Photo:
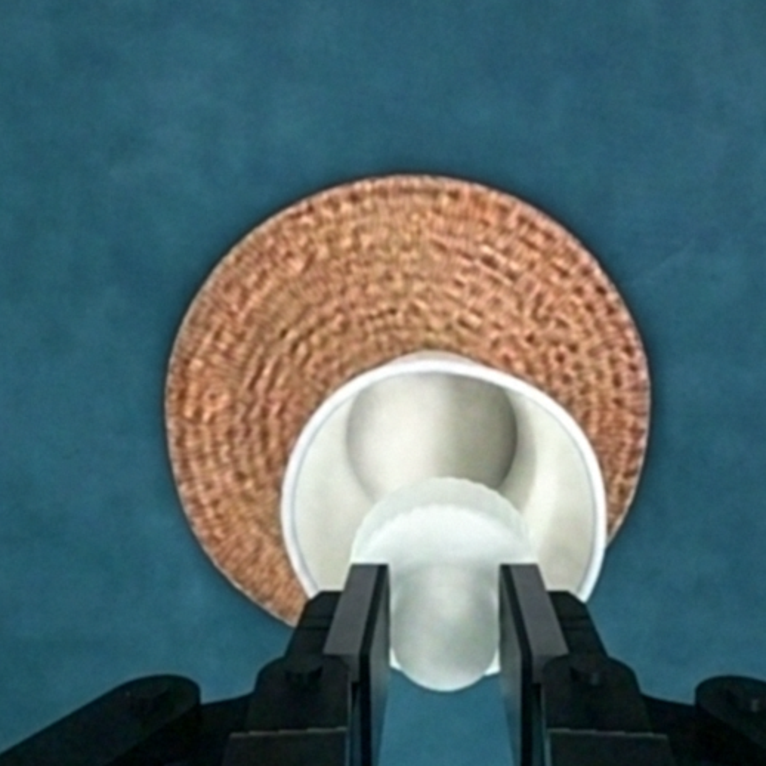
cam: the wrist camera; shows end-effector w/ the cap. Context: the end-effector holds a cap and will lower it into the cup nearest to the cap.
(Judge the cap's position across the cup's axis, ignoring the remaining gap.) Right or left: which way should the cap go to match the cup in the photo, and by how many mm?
Right, 1.4 mm

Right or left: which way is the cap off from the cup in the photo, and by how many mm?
Left, 1.4 mm

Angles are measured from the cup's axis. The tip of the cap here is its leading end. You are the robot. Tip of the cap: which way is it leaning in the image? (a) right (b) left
a

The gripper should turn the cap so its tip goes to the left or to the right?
So the tip goes to the left.

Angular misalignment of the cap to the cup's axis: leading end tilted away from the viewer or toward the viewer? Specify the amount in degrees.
6.3° toward

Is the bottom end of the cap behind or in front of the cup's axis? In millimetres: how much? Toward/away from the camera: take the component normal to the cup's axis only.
4.3 mm behind
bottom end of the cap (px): (443, 563)
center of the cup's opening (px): (443, 523)
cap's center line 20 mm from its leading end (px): (444, 616)
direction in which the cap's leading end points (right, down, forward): [0.01, -0.23, 0.97]
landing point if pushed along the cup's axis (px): (440, 542)
